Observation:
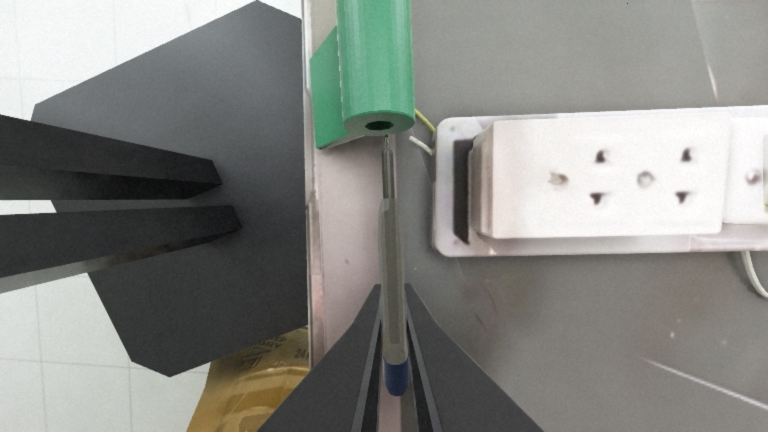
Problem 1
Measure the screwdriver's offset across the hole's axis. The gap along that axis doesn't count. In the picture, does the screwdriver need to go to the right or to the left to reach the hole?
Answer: It needs to go to the left.
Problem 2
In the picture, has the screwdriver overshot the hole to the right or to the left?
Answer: It has overshot to the right.
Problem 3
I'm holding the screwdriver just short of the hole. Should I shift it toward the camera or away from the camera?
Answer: I should shift it toward the camera.
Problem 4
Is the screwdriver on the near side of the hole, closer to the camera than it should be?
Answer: No
